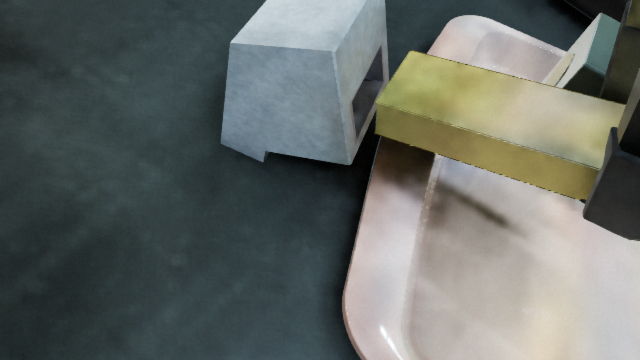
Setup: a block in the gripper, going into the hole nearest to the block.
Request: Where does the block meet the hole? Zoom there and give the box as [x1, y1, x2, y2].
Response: [300, 0, 640, 340]
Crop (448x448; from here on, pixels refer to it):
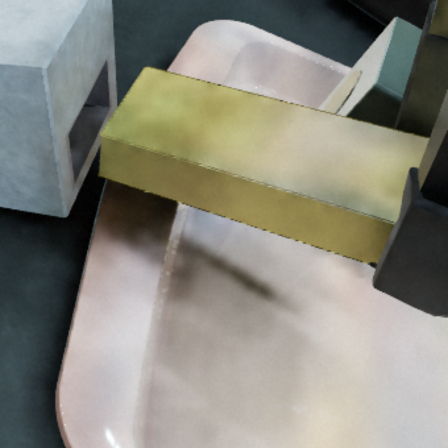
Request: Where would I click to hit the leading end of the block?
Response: (121, 119)
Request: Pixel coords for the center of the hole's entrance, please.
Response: (91, 120)
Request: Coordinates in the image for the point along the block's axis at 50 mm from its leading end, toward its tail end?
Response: (380, 194)
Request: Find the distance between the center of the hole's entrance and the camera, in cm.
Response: 13.1 cm
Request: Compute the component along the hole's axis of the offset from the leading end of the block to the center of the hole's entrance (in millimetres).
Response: 6 mm
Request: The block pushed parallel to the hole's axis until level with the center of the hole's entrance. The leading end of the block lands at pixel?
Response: (94, 116)
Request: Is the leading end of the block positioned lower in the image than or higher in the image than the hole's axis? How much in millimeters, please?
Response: Higher, 1 mm
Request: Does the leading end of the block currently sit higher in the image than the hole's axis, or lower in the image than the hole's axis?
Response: Higher
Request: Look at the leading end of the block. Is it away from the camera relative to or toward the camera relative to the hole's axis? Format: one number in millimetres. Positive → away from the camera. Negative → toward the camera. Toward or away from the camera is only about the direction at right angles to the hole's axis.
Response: 2
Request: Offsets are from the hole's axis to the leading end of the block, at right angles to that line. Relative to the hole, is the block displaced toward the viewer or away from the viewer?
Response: Away from the viewer
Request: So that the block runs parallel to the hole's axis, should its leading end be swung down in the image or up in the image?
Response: Down
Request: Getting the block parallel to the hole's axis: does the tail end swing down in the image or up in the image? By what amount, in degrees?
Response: Up, 9°
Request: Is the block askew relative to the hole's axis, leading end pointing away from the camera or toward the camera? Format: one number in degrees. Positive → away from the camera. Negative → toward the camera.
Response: 1
